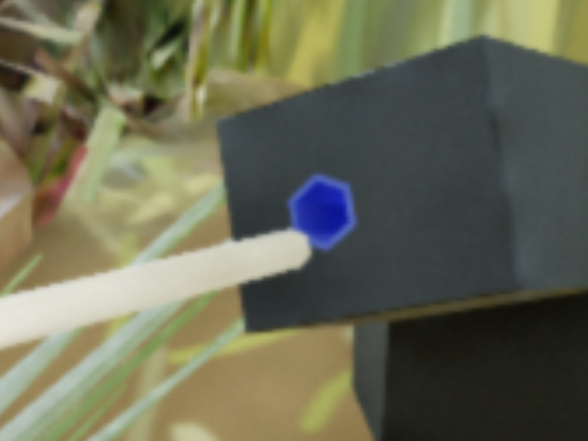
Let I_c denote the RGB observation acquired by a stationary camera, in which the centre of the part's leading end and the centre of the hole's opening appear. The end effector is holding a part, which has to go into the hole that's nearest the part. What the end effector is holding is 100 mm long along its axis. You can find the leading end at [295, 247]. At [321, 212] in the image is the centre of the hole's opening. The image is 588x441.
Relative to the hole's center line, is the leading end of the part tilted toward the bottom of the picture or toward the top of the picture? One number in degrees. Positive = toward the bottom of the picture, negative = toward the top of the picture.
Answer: -9
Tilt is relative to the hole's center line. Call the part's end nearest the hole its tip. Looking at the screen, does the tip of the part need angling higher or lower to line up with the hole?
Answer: Lower
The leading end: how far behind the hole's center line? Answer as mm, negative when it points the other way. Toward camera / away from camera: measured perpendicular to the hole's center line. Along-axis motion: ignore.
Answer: 1
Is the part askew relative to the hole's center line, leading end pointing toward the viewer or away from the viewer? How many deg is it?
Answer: 4° toward
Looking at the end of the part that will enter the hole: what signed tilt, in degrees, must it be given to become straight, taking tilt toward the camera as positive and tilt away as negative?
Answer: -4°
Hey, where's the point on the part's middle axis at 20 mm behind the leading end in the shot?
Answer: [185, 276]
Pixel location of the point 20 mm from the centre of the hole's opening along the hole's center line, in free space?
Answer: [222, 208]
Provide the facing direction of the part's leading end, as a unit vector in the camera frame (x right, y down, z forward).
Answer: [0.73, -0.17, 0.66]
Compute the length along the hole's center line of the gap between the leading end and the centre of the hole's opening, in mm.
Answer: 3
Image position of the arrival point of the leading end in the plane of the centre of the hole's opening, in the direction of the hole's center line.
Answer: [310, 247]
